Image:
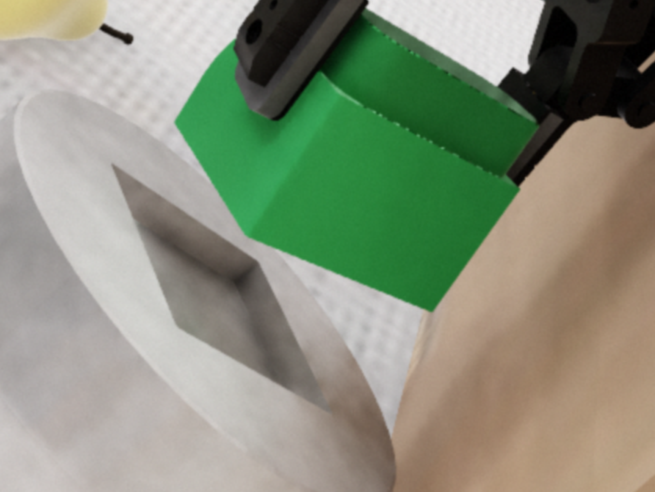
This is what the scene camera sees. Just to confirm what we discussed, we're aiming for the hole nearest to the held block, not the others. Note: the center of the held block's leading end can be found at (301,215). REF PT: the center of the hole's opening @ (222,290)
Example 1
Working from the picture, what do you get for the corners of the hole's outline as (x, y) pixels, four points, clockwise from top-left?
(110,162), (258,261), (333,415), (176,327)
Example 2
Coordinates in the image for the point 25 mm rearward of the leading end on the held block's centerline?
(352,139)
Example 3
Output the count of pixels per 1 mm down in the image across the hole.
3.8
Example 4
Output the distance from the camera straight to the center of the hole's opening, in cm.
33.7 cm
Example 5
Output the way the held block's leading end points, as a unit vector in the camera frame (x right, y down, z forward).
[-0.55, 0.79, 0.26]
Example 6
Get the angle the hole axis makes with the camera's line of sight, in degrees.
72
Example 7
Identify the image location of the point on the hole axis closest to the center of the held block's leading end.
(300,222)
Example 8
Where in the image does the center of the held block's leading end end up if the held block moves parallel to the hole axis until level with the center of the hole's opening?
(225,282)
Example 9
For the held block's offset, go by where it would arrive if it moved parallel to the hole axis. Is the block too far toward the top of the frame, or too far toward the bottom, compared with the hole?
Too far toward the top
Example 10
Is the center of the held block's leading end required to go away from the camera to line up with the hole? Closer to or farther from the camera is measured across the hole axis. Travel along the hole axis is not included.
No
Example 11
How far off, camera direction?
6.6 mm too far from the camera.
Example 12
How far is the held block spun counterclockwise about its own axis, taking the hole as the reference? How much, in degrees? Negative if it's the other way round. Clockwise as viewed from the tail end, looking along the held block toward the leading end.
-6
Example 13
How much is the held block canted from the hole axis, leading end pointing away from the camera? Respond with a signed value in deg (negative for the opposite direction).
3
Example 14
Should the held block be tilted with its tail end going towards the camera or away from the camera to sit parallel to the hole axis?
Away
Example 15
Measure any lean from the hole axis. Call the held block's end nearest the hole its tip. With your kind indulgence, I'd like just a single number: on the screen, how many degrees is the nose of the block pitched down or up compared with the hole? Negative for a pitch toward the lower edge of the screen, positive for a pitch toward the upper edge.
-15°
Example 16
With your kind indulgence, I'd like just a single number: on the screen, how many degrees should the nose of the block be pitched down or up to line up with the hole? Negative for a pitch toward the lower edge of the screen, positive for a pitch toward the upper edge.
+15°
